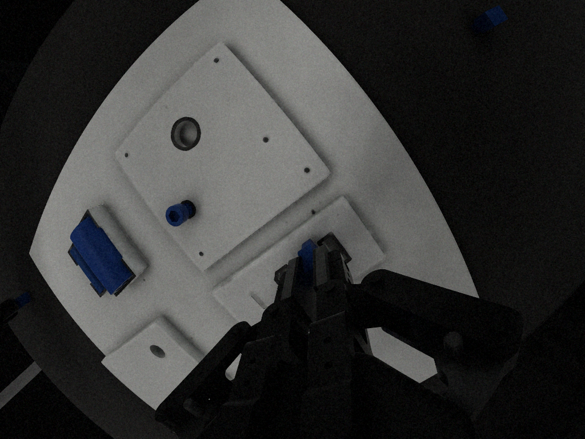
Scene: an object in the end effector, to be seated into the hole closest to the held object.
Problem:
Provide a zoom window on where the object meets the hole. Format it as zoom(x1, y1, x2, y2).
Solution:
zoom(240, 190, 360, 310)
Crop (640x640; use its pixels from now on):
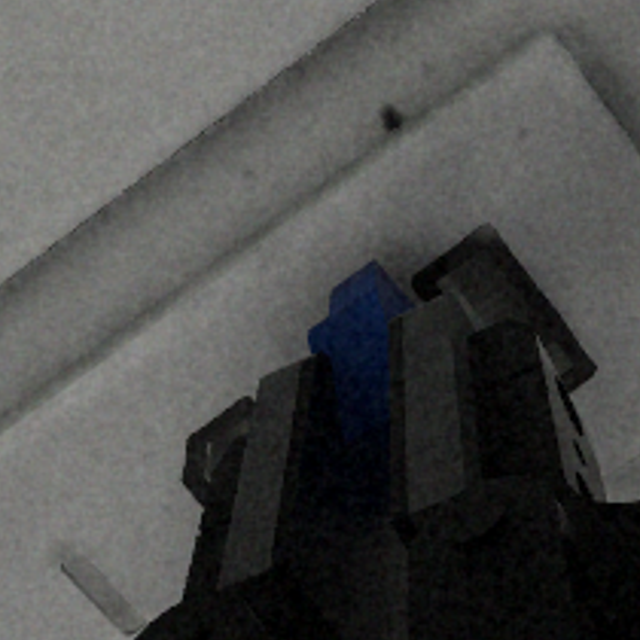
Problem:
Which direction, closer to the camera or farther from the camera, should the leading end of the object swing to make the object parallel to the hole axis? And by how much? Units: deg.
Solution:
farther, 6 degrees
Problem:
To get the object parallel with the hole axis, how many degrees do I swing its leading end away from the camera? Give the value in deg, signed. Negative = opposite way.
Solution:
6
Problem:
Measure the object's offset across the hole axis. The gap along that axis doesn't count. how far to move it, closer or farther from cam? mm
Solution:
farther, 2.7 mm
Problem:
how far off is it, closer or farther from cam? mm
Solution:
closer, 2.7 mm
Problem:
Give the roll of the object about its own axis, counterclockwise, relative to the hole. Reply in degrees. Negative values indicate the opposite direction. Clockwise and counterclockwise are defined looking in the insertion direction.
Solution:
1
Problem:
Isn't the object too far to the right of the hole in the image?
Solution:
No
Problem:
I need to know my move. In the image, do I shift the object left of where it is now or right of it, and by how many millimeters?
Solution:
Right of it, 12.3 mm
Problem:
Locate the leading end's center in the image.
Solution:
(401, 330)
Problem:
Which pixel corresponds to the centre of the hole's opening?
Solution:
(506, 326)
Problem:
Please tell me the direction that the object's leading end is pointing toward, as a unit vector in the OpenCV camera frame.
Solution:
[0.07, -0.38, 0.92]
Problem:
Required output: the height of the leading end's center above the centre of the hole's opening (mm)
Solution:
3.1 mm
